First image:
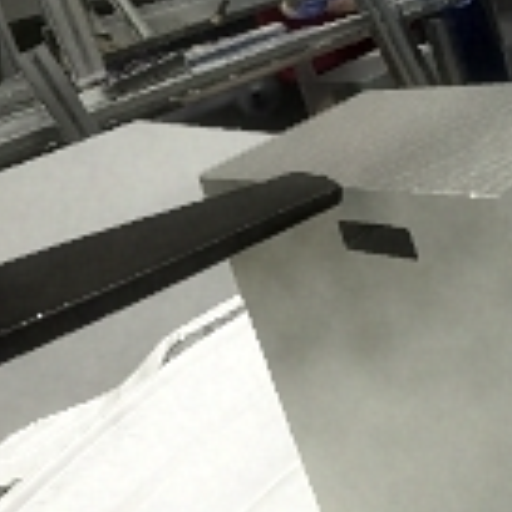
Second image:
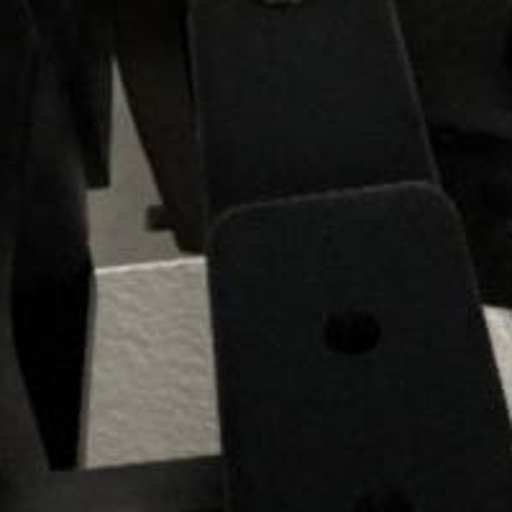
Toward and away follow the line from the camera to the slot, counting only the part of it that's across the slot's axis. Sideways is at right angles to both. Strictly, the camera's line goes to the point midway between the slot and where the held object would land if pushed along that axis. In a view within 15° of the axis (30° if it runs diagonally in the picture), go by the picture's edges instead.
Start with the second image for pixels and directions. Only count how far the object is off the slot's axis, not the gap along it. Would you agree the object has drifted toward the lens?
Yes
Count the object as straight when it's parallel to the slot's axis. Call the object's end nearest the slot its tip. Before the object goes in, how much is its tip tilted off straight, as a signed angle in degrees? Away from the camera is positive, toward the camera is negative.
+8°
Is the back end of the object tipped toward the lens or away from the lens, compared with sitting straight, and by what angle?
Toward the lens, 8°
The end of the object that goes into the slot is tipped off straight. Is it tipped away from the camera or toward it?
away
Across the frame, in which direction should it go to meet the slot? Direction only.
left
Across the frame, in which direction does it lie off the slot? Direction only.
right
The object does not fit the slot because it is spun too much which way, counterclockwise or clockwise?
clockwise
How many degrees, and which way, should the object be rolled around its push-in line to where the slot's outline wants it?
10° counterclockwise.
